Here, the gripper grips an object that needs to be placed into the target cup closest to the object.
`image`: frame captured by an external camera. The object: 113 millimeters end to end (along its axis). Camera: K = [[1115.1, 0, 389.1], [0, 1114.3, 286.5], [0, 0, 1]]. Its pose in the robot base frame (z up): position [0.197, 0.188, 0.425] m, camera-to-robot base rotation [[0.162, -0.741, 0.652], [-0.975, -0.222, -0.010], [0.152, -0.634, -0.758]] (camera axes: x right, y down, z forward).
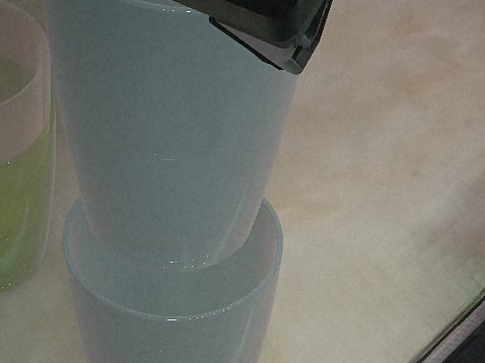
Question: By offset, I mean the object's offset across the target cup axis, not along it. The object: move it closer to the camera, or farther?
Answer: Farther
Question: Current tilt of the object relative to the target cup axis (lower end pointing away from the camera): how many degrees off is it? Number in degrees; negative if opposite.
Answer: -2
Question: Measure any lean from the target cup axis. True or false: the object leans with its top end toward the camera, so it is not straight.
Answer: False
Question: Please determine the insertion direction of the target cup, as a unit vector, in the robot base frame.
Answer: [0.00, 0.00, -1.00]
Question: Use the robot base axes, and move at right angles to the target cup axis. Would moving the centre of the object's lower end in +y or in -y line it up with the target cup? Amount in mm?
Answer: 0.3 mm -y
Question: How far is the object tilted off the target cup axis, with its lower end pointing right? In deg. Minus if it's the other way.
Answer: -2
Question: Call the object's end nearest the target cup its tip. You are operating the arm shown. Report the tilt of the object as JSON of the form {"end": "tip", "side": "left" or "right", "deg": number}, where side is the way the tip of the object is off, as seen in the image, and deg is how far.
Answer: {"end": "tip", "side": "left", "deg": 2}
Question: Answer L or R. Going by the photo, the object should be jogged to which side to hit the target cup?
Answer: R
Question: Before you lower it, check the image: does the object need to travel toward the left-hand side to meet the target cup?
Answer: No
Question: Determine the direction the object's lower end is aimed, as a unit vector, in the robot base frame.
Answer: [-0.05, 0.02, -1.00]
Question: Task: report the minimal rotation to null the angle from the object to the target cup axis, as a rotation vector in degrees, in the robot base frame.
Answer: [-1, -3, 0]
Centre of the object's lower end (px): (170, 214)
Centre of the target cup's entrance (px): (174, 234)
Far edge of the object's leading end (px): (171, 159)
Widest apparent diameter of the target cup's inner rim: 208 px
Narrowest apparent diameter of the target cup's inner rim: 152 px
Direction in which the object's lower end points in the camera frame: [-0.17, 0.67, 0.73]
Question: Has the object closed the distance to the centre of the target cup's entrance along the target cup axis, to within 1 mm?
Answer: No
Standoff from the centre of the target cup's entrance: 15.0 mm
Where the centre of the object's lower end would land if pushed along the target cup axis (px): (170, 242)
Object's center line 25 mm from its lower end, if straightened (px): (171, 163)
